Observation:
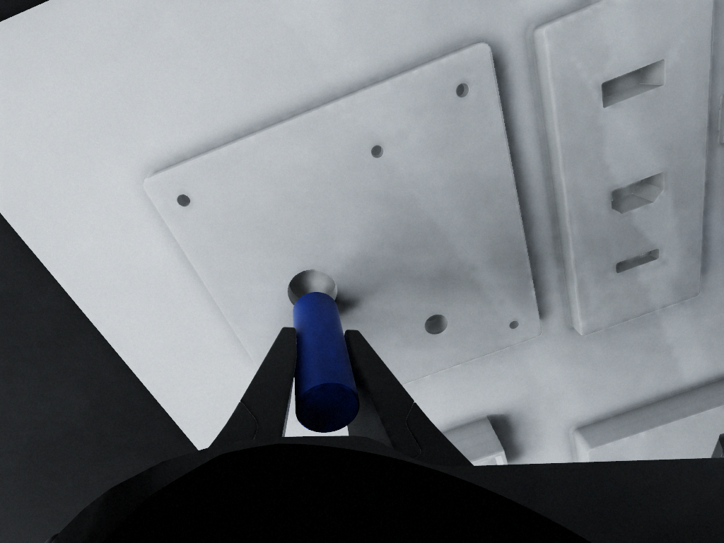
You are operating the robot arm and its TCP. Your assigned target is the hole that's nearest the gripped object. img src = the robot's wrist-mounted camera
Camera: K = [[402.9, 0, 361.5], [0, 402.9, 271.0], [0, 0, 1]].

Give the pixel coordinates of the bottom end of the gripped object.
[315, 311]
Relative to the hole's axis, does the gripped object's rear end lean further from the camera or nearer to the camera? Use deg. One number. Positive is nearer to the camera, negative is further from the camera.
1.9
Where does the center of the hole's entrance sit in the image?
[312, 291]
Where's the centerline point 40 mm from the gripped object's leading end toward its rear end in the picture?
[324, 385]
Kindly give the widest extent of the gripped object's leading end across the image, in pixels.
45 px
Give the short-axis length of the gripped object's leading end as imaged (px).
39 px
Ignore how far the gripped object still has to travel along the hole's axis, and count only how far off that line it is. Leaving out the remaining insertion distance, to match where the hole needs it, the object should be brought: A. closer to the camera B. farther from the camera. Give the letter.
A
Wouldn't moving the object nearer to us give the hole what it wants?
Yes
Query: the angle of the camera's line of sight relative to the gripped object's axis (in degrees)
30.2 degrees
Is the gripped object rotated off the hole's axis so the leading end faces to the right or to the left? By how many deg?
Left, 3.3 degrees
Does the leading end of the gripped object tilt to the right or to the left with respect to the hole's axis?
Left
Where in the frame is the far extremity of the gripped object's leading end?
[315, 330]
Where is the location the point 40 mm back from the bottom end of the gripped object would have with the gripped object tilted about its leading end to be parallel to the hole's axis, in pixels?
[316, 390]
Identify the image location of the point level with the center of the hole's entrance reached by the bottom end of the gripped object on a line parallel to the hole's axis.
[315, 307]
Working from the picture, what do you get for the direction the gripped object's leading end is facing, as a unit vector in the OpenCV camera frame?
[-0.17, -0.41, 0.90]
